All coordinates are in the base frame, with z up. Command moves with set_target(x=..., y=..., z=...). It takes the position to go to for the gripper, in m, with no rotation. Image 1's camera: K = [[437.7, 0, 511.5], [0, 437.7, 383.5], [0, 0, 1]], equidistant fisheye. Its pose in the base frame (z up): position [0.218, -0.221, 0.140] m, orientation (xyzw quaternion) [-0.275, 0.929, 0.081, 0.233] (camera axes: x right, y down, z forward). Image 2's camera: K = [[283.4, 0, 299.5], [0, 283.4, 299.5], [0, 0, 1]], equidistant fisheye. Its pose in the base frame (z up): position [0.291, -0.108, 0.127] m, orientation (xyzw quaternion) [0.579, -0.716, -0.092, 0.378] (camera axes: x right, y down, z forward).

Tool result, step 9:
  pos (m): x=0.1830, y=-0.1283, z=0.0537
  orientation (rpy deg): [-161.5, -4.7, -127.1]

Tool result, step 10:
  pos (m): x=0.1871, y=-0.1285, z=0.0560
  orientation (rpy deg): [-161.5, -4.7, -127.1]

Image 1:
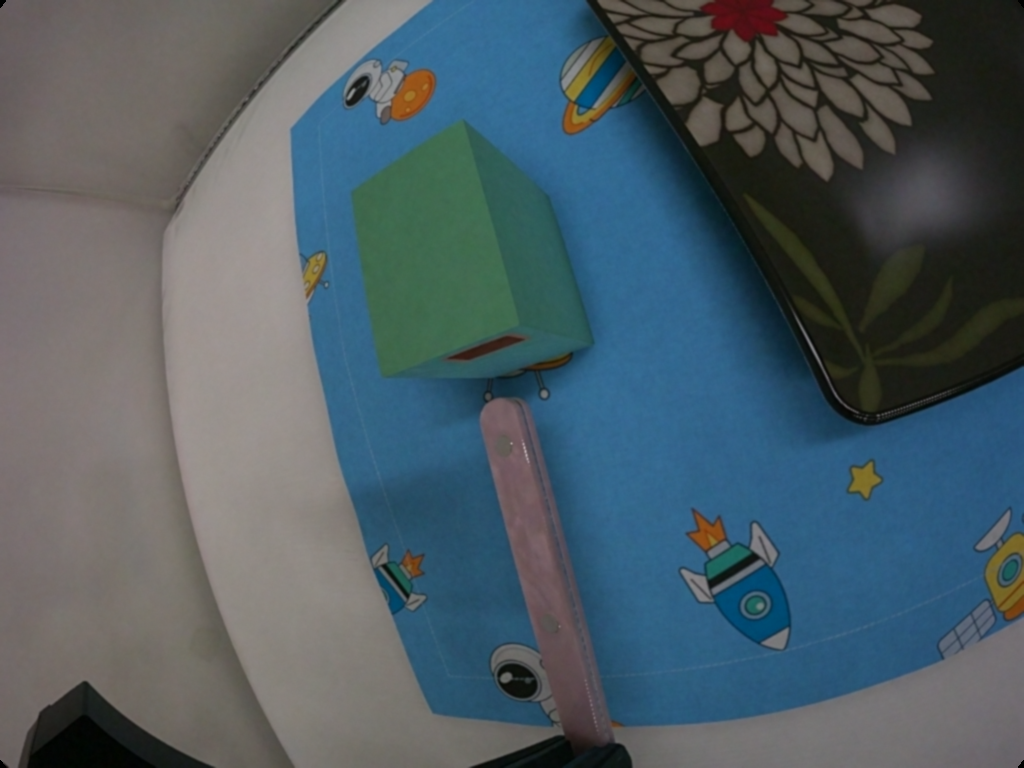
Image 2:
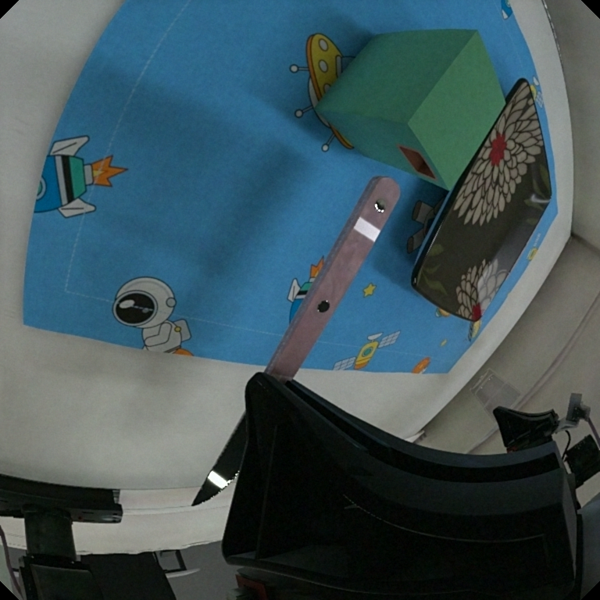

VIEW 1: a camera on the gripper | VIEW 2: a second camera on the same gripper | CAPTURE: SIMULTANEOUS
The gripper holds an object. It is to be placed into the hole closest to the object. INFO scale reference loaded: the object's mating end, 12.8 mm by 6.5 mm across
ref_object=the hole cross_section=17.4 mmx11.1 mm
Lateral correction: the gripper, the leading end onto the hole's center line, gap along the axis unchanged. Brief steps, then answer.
Now at x=0.1871, y=-0.1285, z=0.0560
Move by x=-0.0016, y=-0.0018, z=0.0050
x: 0.1871 - 0.0016 = 0.1855
y: -0.1285 - 0.0018 = -0.1303
z: 0.0560 + 0.0050 = 0.0610
So: set_target(x=0.1855, y=-0.1303, z=0.0610)

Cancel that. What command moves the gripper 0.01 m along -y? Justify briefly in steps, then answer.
Now at x=0.1871, y=-0.1285, z=0.0560
Move by x=0.0000, y=-0.0100, z=0.0000
x: 0.1871 + 0.0000 = 0.1871
y: -0.1285 - 0.0100 = -0.1385
z: 0.0560 + 0.0000 = 0.0560
So: set_target(x=0.1871, y=-0.1385, z=0.0560)
